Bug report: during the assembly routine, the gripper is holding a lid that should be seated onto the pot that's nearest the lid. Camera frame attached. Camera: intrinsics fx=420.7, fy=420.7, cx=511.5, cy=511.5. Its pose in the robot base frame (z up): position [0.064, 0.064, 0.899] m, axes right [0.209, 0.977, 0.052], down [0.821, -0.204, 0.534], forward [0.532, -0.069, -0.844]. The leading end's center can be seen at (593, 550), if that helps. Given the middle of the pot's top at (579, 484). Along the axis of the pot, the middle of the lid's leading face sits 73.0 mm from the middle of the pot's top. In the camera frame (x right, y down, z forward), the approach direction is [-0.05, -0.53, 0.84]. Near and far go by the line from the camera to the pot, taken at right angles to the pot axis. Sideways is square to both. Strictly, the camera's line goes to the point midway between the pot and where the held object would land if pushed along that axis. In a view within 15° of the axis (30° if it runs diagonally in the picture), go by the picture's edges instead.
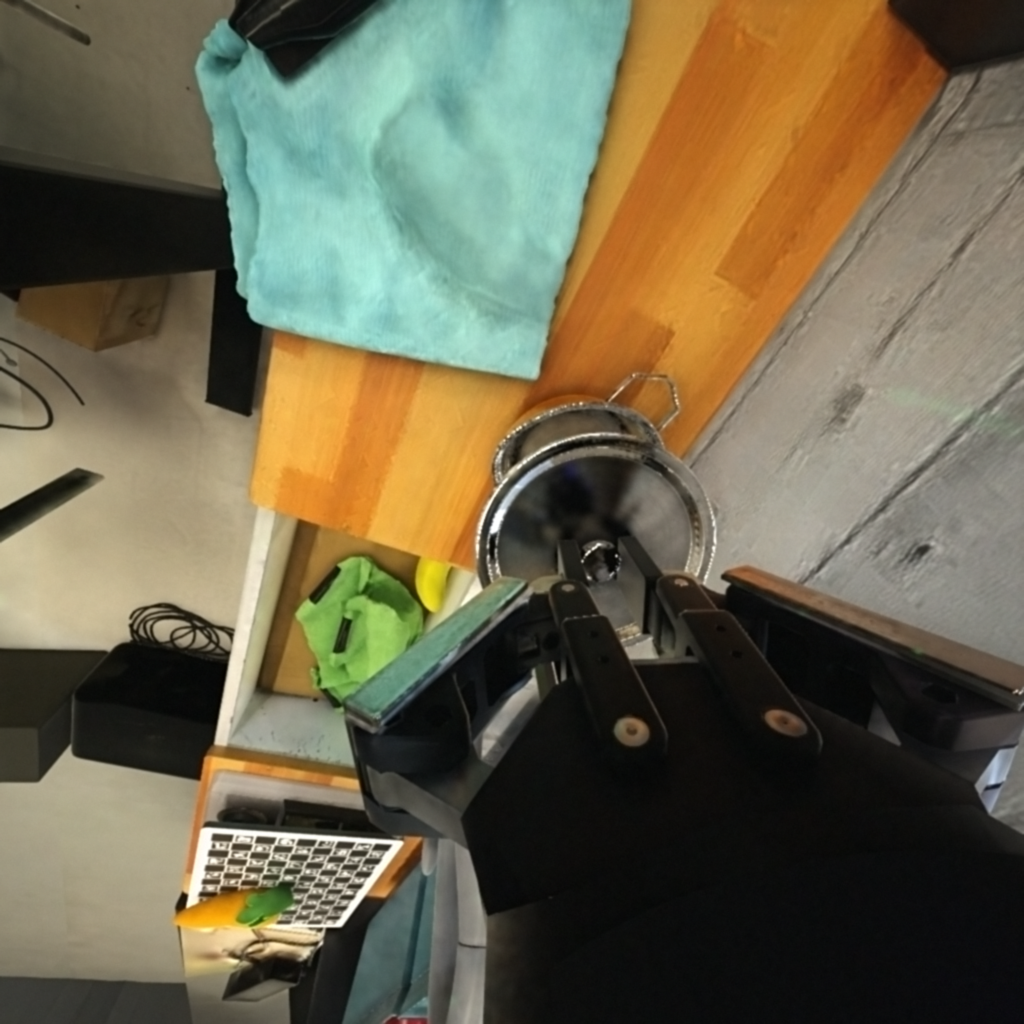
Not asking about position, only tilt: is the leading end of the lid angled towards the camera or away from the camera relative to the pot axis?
away
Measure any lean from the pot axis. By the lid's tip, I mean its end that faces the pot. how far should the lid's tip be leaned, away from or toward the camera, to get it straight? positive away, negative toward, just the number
-13°
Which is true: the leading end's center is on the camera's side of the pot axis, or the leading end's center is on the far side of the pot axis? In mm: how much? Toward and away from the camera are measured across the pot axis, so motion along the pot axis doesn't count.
10.9 mm to the camera's side
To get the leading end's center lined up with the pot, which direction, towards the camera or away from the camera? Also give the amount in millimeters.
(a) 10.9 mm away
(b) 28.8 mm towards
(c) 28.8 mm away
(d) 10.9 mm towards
a
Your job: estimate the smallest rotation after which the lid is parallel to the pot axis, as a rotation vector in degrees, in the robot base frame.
[0, 14, 0]
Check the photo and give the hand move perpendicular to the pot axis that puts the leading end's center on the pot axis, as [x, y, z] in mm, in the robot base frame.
[9.9, 6.8, 0.0]
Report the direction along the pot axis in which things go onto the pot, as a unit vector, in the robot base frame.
[0.00, 0.00, -1.00]
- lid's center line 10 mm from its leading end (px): (598, 560)
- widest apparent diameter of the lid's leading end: 206 px
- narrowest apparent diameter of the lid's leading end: 184 px
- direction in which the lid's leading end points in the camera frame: [-0.01, -0.32, 0.95]
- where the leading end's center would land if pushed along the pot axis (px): (565, 471)
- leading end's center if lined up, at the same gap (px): (611, 565)
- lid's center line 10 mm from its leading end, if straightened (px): (598, 565)
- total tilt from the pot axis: 14°
